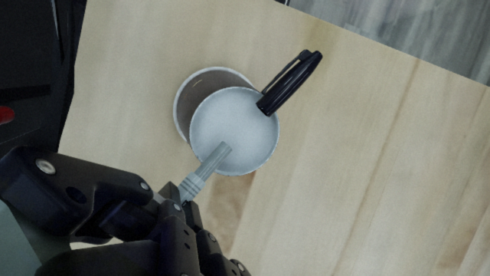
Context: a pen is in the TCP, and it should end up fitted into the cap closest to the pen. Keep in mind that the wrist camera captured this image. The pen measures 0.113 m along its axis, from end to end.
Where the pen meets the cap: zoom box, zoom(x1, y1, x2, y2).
zoom(180, 80, 290, 190)
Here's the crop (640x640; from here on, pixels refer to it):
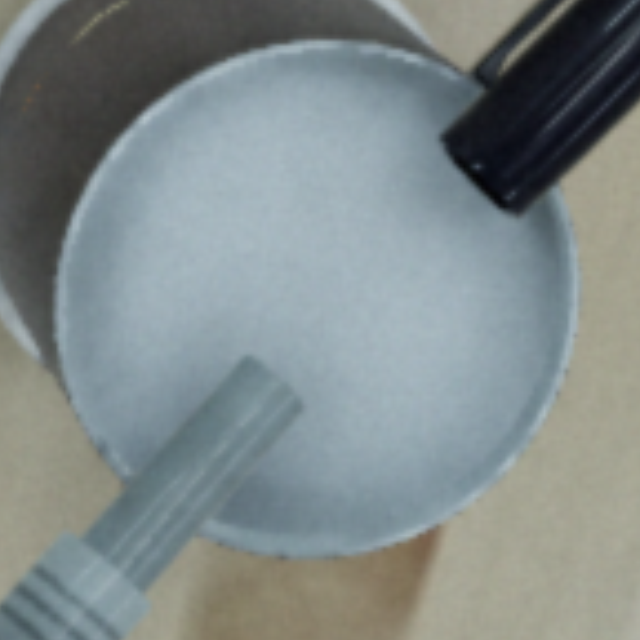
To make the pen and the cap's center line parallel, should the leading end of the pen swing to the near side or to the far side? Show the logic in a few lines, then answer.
If it were straight, the pen would be seen about 95° from end-on
It's seen about 77° from end-on
Its back end leans 95 - 77 = 18° to the near side, so its leading end points to the far side
Final answer: near side
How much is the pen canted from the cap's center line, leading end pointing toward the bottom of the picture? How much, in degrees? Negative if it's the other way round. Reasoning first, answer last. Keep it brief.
Leading end at (273, 383)
30 mm back along its center line: (86, 594)
If it were straight, that would be at (78, 575)
The difference has a component of 19.0 px toward the bottom of the picture
At about 9.36 px/mm, that's 19.0 / 9.36 = 2.0 mm
Its back end leans asin(2.0 / 30) = 4° that way, so its leading end points toward the top of the picture
Final answer: -4
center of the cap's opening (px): (476, 180)
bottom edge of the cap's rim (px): (510, 214)
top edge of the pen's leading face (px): (242, 355)
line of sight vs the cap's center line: 85°
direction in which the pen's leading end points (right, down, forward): [0.63, -0.73, 0.28]
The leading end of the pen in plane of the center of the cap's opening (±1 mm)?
no
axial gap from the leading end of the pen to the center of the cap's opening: 31.4 mm
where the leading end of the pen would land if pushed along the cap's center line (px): (478, 180)
